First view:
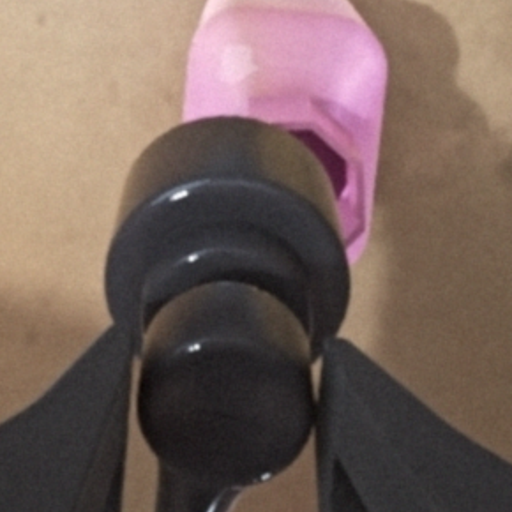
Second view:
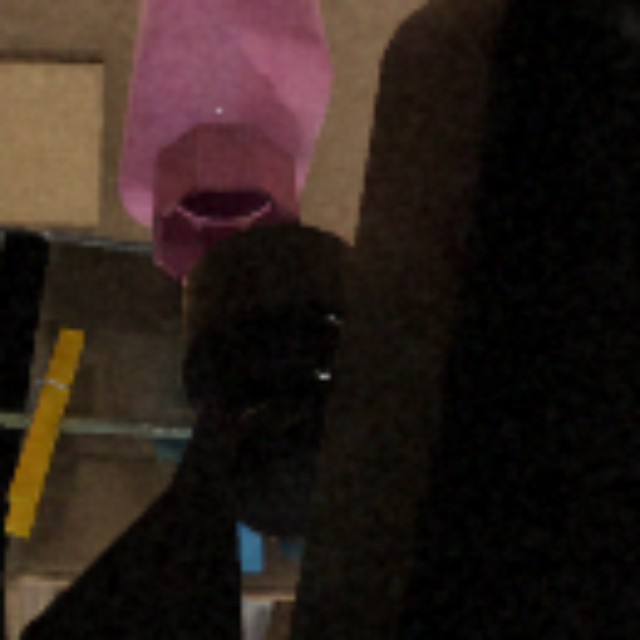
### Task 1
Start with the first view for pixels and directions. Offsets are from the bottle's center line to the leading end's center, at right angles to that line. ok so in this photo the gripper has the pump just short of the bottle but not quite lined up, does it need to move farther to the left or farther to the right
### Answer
farther to the right
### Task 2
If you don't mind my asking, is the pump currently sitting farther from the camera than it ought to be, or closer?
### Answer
closer
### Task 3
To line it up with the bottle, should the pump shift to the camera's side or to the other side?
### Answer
the other side
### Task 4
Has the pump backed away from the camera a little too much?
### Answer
No
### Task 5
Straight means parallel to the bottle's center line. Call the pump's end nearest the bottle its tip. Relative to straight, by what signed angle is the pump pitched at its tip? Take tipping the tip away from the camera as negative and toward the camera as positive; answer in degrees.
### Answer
+7°
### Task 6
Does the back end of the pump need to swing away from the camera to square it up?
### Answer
No
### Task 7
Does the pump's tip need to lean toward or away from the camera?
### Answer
It needs to lean away from the camera.
